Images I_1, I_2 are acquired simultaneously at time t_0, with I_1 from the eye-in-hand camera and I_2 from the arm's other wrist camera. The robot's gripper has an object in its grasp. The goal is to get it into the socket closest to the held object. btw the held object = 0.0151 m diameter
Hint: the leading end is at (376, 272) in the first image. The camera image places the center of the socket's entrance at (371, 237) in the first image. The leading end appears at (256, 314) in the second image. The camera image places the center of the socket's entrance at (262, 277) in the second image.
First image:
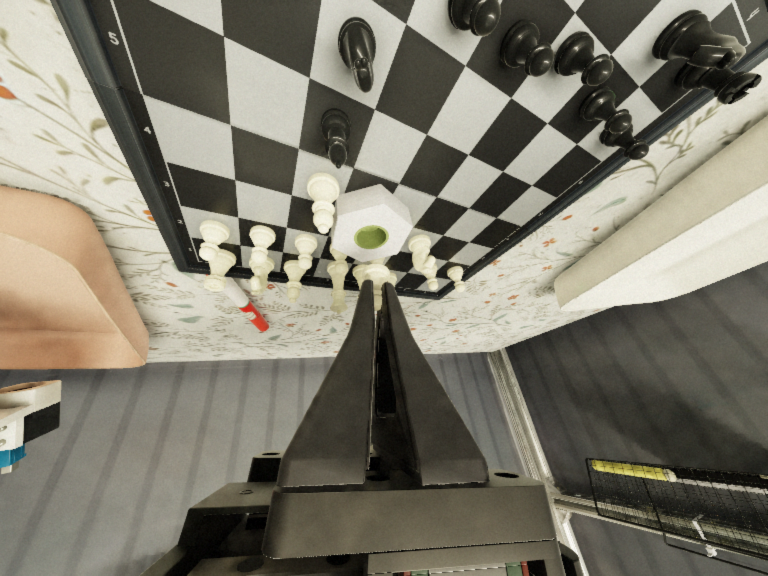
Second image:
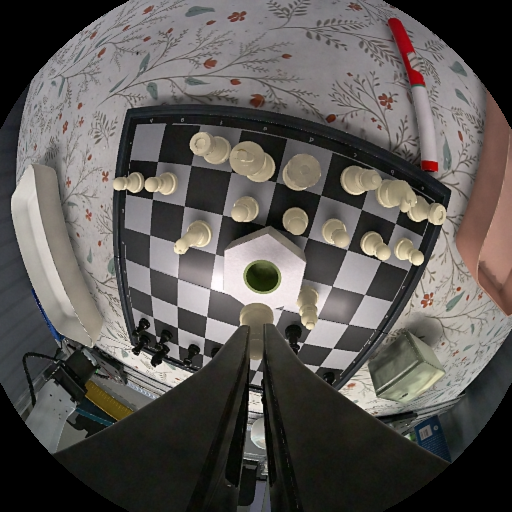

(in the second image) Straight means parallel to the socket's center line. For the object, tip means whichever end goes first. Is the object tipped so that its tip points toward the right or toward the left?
Its tip points toward the left.
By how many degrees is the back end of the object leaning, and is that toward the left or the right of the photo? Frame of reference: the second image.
9°, toward the right.
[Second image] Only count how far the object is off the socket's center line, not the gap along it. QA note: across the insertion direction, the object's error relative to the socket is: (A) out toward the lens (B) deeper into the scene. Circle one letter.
B
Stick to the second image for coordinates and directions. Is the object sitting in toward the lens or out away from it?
out
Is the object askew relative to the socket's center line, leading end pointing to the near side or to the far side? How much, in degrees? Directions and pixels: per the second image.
5° to the near side
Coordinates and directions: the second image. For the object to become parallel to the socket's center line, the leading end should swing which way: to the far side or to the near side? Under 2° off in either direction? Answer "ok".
far side
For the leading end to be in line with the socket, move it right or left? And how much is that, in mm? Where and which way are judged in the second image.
2 mm left
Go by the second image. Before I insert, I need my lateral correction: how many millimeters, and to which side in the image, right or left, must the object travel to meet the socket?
2 mm, left
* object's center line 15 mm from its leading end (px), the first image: (375, 294)
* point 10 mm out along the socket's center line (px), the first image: (373, 250)
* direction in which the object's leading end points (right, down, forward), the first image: [-0.01, -0.80, 0.60]
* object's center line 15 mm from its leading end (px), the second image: (256, 340)
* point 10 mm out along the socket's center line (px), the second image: (259, 286)
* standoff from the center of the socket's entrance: 29 mm
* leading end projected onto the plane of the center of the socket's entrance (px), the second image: (263, 284)
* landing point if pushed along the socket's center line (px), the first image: (370, 233)
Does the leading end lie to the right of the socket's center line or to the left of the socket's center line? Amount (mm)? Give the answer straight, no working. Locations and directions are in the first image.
0 mm
